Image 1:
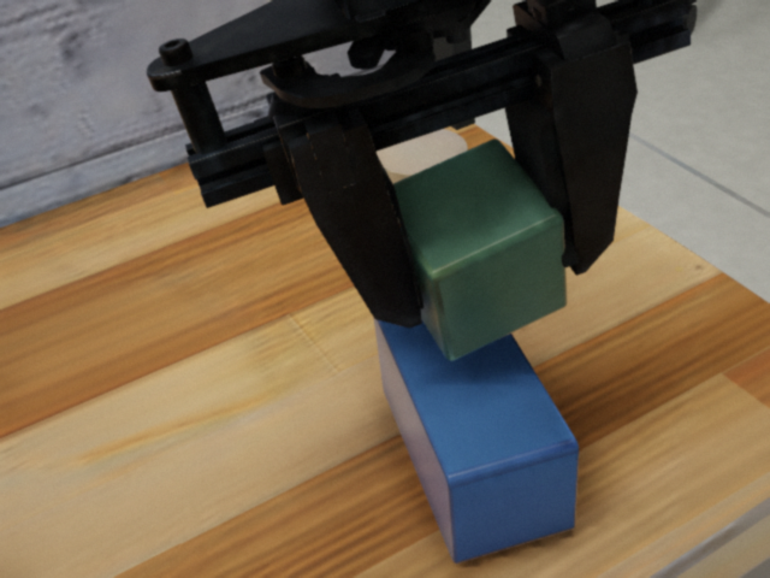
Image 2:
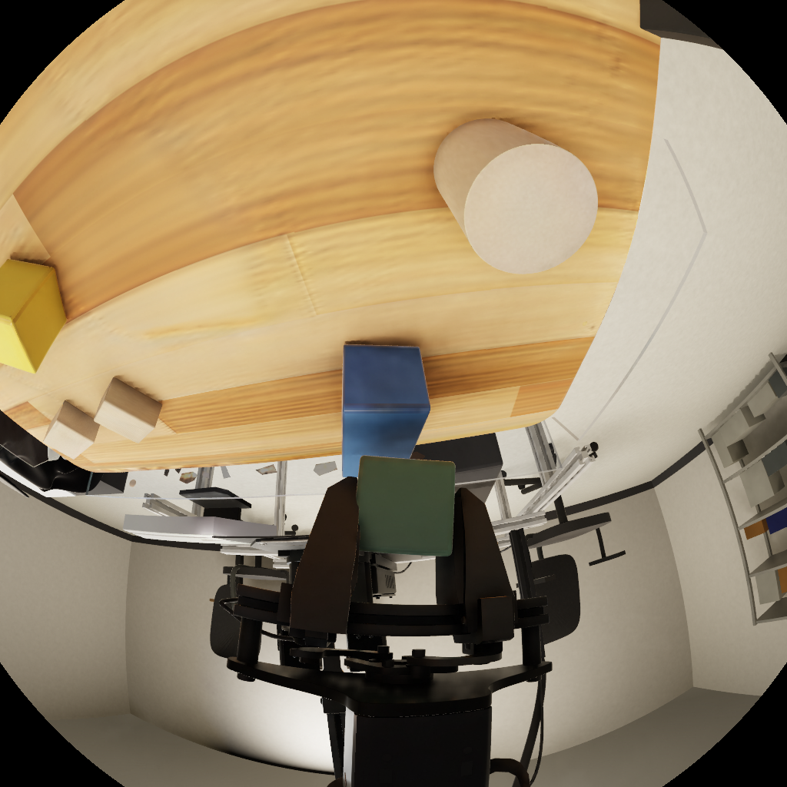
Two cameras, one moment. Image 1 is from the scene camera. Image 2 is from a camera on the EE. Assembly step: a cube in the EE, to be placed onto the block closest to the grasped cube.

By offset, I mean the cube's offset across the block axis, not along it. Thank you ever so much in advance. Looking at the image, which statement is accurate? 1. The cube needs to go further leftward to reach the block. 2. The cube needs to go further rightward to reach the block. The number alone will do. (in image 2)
1

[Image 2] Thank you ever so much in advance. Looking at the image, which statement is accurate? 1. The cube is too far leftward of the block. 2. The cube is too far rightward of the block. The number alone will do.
2

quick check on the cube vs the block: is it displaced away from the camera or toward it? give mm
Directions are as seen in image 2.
toward the camera, 9.6 mm

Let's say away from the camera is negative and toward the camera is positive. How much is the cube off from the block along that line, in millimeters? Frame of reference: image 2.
+9.6 mm

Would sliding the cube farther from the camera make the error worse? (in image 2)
No

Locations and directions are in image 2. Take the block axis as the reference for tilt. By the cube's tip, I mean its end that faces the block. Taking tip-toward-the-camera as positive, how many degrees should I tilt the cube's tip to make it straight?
-10 degrees

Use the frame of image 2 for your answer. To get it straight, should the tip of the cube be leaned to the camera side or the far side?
Lean it 10° to the far side.

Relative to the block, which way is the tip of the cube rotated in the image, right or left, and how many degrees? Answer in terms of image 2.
Right, 10 degrees

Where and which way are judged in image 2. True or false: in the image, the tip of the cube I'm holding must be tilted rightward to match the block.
False
